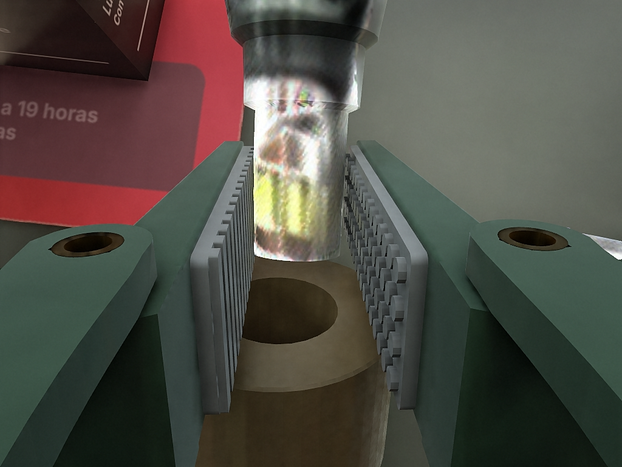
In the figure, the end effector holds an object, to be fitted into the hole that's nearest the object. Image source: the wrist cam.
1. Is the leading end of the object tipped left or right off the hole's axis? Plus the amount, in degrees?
Left, 2°
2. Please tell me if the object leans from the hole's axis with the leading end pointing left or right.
Left
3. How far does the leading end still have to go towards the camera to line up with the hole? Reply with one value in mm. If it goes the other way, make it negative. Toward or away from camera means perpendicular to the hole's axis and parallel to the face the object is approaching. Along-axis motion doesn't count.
+7.5
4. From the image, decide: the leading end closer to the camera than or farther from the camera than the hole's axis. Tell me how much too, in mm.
Farther, 7.5 mm
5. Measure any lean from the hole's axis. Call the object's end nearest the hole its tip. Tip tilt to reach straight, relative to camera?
17° away from the camera.
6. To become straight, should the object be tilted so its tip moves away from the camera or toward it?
It should be tilted so its tip moves away from the camera.
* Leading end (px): (295, 253)
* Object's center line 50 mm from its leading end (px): (304, 23)
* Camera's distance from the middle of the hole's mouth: 11.4 cm
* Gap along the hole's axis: 9.7 mm
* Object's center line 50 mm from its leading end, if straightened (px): (298, 14)
